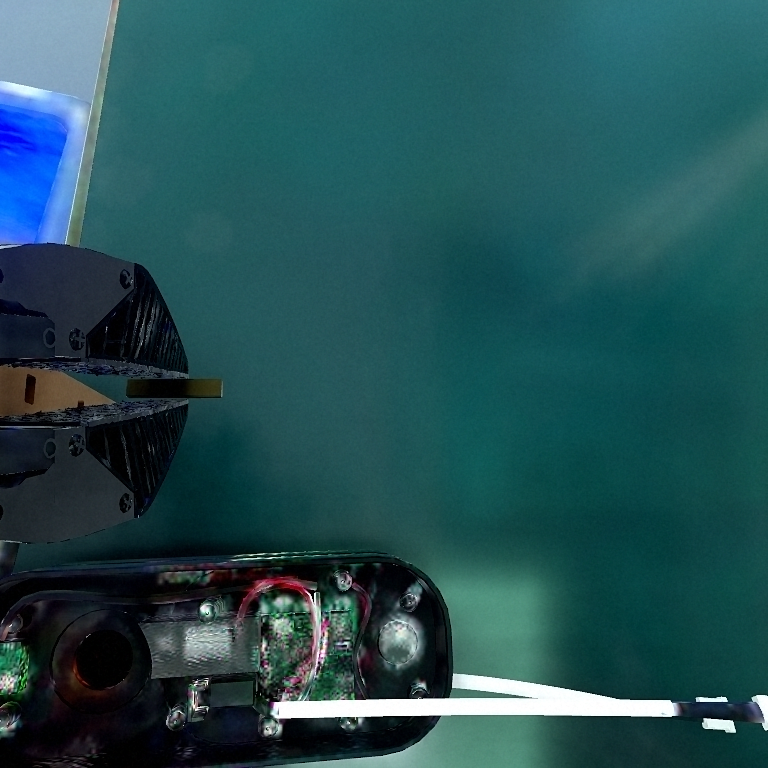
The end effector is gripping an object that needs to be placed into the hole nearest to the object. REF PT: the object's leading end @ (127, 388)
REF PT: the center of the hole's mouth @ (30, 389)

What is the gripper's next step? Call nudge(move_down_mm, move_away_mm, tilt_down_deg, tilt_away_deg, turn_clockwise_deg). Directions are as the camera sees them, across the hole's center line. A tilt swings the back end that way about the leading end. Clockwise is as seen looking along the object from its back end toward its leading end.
nudge(0.4, -3.3, 0, 0, 0)
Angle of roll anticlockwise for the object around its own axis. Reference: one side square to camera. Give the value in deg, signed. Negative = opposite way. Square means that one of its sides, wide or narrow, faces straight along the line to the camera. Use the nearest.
-11
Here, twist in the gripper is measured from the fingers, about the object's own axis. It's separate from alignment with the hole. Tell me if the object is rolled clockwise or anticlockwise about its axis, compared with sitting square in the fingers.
clockwise
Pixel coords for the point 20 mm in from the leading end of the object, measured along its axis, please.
(191, 388)
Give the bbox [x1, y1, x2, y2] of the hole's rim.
[24, 373, 36, 405]
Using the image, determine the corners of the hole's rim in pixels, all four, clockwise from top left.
(27, 373), (36, 377), (33, 405), (24, 401)
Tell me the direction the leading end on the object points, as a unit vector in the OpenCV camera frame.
[-0.99, 0.00, -0.14]
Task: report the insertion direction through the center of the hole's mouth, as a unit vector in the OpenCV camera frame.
[-0.99, 0.00, -0.13]
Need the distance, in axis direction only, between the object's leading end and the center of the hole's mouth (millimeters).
28.3
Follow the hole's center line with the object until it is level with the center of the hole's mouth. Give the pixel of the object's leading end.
(34, 388)
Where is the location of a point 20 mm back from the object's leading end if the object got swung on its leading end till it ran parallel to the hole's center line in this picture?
(190, 388)
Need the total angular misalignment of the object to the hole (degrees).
0
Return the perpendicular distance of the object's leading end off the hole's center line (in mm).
3.3
